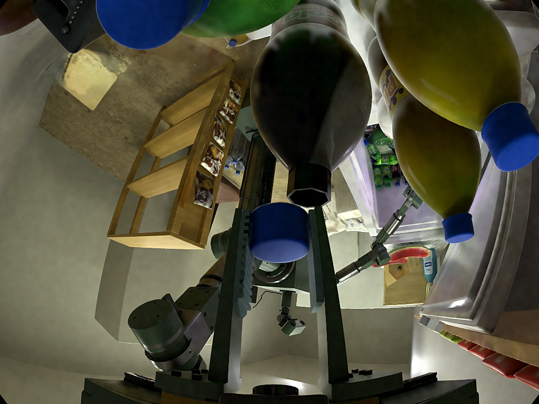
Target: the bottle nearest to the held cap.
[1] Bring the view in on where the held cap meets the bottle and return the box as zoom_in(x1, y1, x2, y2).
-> zoom_in(180, 110, 370, 300)
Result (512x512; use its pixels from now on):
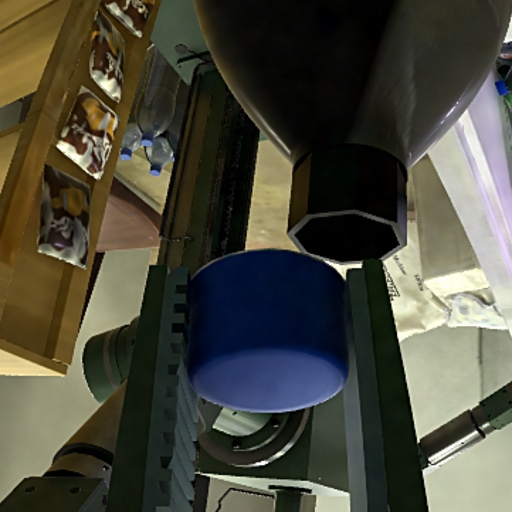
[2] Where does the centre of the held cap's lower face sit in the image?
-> [266, 298]
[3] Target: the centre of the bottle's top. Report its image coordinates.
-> [347, 240]
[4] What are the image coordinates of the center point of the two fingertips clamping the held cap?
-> [266, 303]
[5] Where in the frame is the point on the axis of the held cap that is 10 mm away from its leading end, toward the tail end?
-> [267, 343]
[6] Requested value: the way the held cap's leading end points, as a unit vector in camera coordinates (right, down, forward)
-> [0.01, -0.79, 0.62]
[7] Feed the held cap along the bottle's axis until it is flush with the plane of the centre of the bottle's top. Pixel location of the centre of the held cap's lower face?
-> [274, 228]
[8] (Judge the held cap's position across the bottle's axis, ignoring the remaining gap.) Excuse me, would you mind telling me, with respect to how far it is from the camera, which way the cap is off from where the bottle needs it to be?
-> Too near the camera
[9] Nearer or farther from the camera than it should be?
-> nearer
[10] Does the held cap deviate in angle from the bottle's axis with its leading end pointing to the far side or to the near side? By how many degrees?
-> Far side, 12 deg
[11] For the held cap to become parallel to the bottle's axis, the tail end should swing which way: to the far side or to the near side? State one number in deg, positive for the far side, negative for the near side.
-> 12
